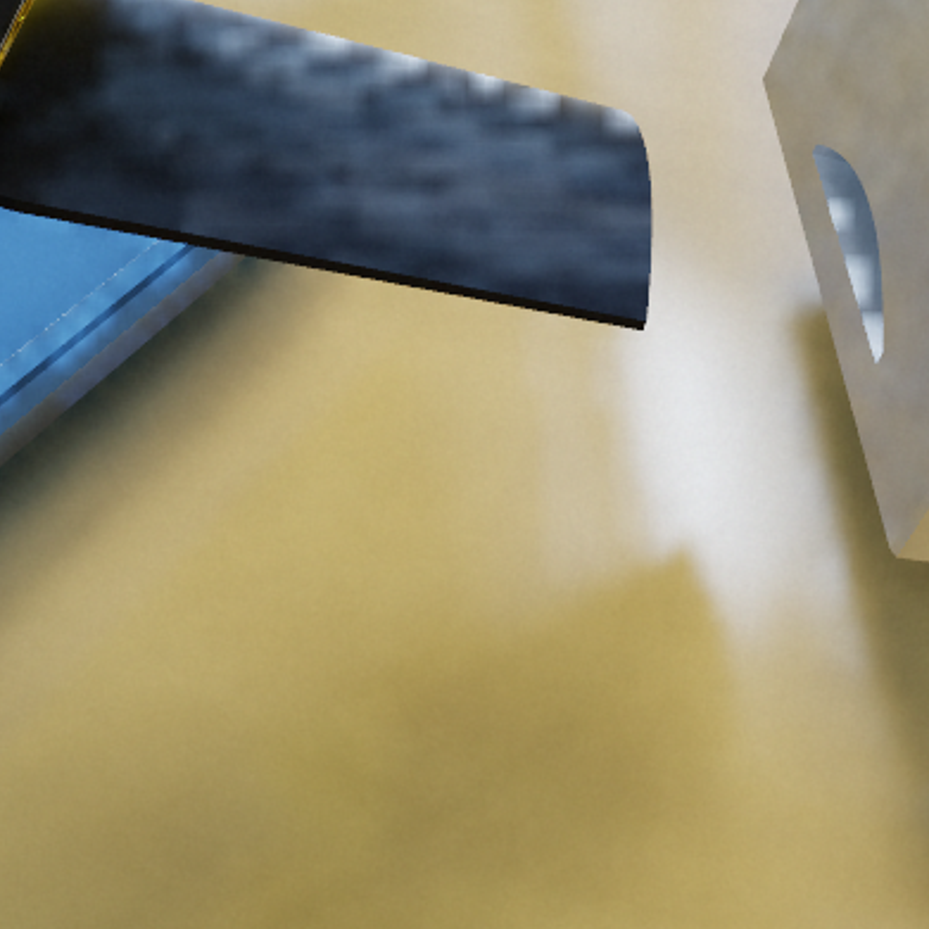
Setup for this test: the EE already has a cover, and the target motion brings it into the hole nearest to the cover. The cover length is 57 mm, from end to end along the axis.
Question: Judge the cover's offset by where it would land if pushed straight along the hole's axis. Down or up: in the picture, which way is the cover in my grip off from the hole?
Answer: down
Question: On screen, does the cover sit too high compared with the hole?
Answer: No
